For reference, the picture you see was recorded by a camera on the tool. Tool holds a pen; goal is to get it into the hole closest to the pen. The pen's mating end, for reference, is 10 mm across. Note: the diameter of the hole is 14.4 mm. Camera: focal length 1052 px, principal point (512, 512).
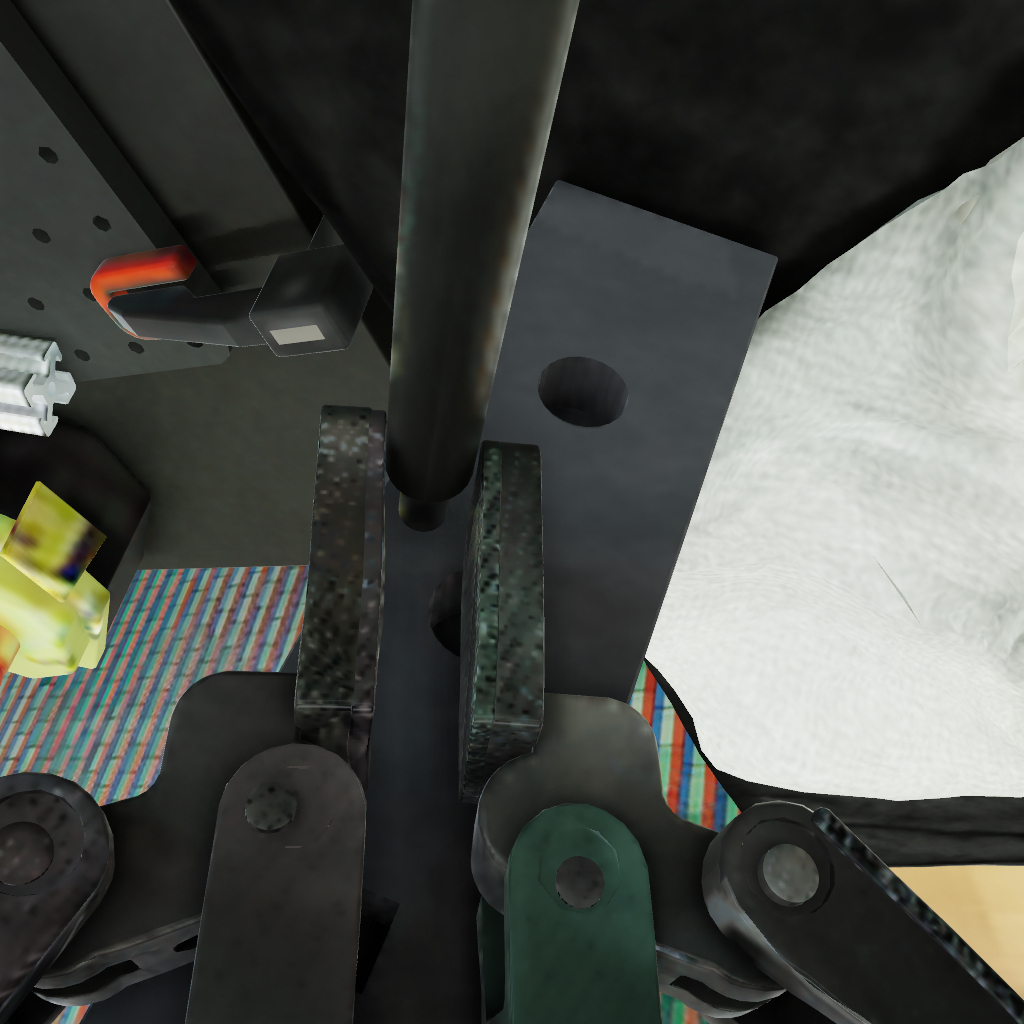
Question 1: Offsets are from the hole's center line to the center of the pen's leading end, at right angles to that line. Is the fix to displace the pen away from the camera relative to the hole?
No
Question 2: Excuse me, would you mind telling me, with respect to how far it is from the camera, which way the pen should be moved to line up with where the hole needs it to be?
Nearer the camera
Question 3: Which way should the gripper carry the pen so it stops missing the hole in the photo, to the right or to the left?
It should carry it to the right.
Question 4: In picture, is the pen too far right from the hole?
No
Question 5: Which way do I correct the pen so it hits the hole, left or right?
right
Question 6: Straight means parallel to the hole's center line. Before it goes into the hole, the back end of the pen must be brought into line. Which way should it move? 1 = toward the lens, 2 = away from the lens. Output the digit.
2
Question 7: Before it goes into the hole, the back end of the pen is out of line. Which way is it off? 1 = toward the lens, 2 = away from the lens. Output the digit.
1
